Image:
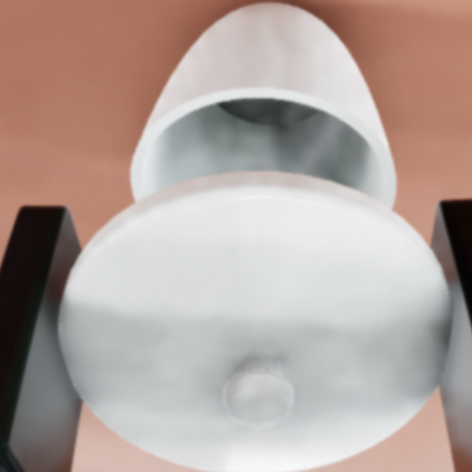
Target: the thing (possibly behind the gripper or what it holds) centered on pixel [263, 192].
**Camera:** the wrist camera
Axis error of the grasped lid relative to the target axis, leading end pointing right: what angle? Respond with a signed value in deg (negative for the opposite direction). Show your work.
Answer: Leading end at (256, 335)
10 mm back along its center line: (258, 390)
If it were straight, that would be at (252, 402)
The difference has a component of 4.8 px right
At about 8.2 px/mm, that's 4.8 / 8.2 = 0.6 mm
Its rear end leans asin(0.6 / 10) = 3° that way, so its leading end points left
Answer: -3

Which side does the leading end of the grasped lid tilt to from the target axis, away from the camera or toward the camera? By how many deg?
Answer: 14 deg away

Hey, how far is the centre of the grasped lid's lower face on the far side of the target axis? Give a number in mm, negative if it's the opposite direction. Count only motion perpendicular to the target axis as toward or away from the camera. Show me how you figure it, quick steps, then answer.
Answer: Leading end at (256, 335), target at (263, 192)
Gap along the axis ≈ 29.4 mm
Pushed straight on, it lands at (266, 176)
Its miss has a component of 16.1 px toward the camera
Scale that way ≈ 4.36 px/mm
Offset = 16.1 / 4.36 = 3.7 mm
Answer: -3.7

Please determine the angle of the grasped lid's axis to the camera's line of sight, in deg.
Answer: 43

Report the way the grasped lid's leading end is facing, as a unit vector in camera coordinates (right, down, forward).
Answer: [-0.04, -0.45, 0.89]
